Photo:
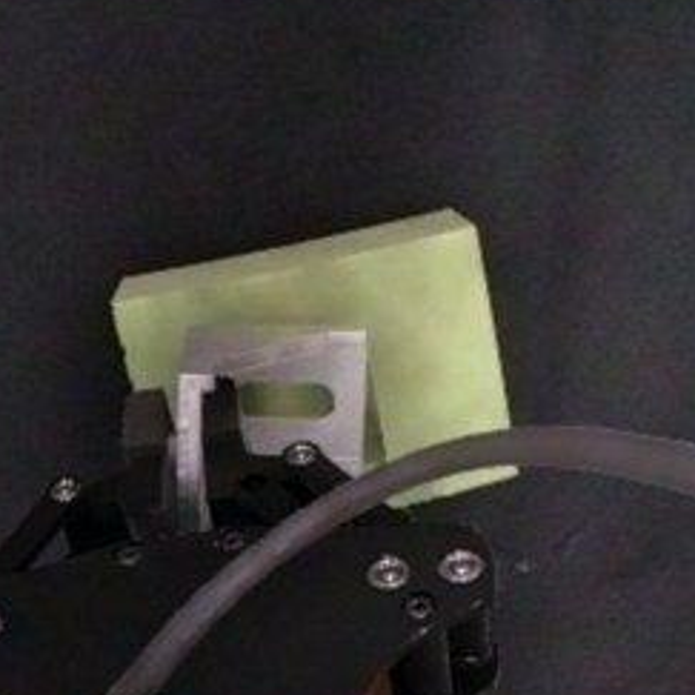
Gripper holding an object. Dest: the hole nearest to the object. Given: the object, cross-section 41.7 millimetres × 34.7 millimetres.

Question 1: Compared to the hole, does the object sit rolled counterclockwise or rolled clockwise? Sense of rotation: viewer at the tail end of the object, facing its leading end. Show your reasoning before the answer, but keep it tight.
Across its leading end, its midline runs from (192, 391) to (352, 393)
Matched to the hole, that would run from (194, 408) to (350, 376)
So it's rolled about 13° clockwise
Final answer: clockwise
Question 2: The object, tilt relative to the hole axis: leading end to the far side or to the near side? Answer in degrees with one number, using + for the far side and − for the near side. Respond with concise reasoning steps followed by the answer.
If it were straight, the object would be seen about 20° from end-on
It's seen about 19° from end-on
Its tail end leans 20 - 19 = 1° to the near side, so its leading end points to the far side
Final answer: 1
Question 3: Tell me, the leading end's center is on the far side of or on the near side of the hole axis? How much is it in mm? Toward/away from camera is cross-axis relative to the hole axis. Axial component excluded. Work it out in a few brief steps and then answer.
Leading end at (272, 393), hole at (284, 412)
Gap along the axis ≈ 9.6 mm
Pushed straight in, it lands at (270, 379)
Its miss has a component of 34.4 px to the near side
Scale that way ≈ 3.89 px/mm
Offset = 34.4 / 3.89 = 8.8 mm
Final answer: 8.8 mm to the near side
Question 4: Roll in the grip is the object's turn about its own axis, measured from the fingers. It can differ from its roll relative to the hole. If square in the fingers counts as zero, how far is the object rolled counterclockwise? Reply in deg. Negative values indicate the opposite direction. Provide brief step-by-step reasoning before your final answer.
Across its leading end, its midline runs from (192, 391) to (352, 393)
Square in the fingers, that would run from (193, 407) to (351, 378)
So it's rolled about 12° clockwise
Final answer: -12
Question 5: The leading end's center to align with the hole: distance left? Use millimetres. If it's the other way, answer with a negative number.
-2.1
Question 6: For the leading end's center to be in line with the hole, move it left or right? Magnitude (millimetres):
2.1 mm right
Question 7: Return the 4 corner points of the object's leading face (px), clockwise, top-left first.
(192, 375), (352, 377), (351, 409), (191, 408)
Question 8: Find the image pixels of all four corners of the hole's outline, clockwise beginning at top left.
(178, 360), (360, 322), (387, 458), (212, 495)
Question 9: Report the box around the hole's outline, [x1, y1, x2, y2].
[178, 322, 387, 495]
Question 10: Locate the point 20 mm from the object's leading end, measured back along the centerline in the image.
(276, 424)
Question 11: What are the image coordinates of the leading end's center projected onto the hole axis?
(287, 427)
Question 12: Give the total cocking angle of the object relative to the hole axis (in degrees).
1
